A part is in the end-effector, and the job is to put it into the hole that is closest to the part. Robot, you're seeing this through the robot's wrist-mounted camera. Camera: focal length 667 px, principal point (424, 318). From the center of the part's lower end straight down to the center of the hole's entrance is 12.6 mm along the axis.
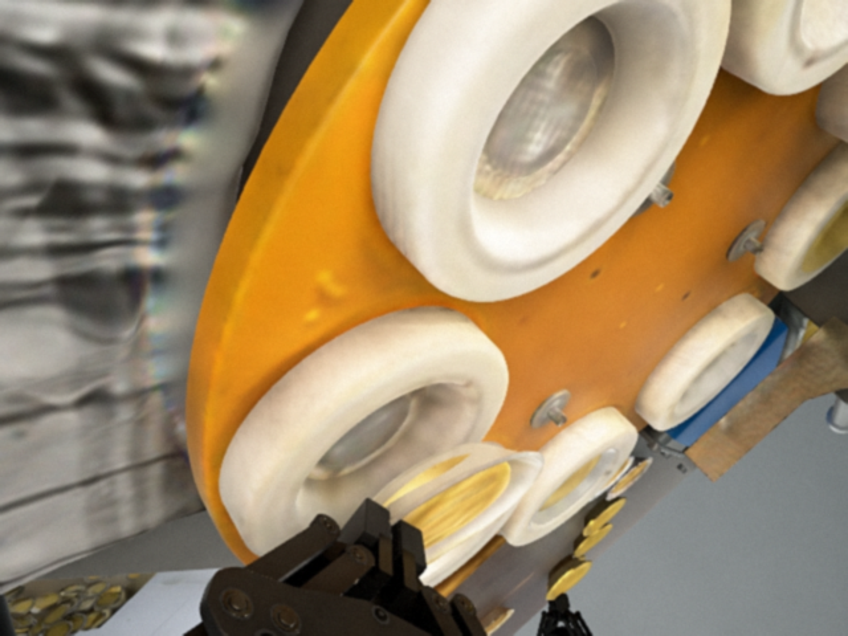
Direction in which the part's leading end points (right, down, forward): [-0.49, -0.73, 0.48]

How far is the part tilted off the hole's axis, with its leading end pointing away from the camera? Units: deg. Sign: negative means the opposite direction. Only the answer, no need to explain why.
-3
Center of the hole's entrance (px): (390, 459)
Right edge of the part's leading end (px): (488, 445)
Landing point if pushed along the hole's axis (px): (404, 456)

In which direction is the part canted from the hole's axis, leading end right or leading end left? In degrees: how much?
6° right

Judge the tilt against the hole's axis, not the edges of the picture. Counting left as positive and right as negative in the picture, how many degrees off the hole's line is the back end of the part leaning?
6°
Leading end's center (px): (425, 485)
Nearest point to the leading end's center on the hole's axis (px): (411, 489)
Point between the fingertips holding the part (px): (376, 517)

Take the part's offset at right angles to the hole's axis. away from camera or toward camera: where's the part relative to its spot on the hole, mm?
away from camera, 5.1 mm

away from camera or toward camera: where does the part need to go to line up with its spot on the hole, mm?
toward camera, 5.1 mm
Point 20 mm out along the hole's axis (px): (424, 506)
